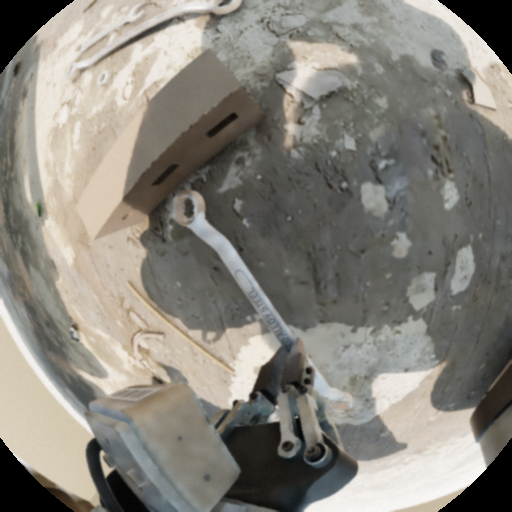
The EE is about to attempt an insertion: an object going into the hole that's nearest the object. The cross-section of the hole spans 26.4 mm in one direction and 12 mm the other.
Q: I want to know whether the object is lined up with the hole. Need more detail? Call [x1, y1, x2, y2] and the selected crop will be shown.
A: [130, 130, 280, 280]
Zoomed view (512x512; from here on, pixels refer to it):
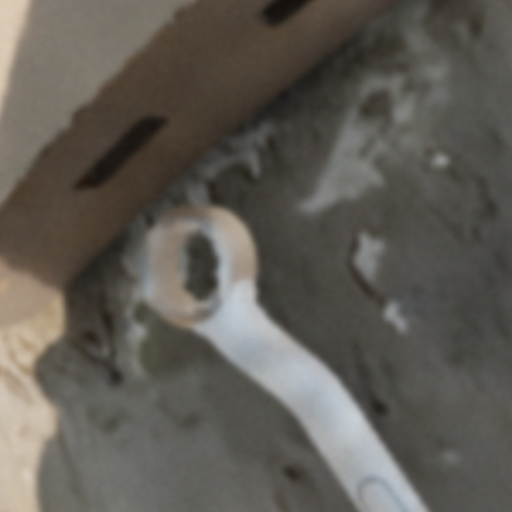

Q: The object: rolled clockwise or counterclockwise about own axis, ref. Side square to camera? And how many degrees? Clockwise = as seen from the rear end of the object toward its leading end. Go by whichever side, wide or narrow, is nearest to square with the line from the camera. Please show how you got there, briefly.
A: Across its leading end, its midline runs from (153, 236) to (185, 203)
Square to the camera, that would run from (147, 234) to (191, 205)
So it's rolled about 32° counterclockwise
Final answer: Counterclockwise, 32 deg

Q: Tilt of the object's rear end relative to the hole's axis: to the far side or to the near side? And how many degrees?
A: Near side, 7 deg

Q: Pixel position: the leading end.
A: (169, 219)

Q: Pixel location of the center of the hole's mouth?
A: (119, 153)

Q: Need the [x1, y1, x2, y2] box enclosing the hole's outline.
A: [69, 116, 172, 190]

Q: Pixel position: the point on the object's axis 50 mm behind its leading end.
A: (288, 406)

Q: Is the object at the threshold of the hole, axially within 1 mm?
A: No

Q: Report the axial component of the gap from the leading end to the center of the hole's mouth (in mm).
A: 20.9 mm

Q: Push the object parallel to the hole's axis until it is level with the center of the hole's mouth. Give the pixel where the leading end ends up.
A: (124, 147)
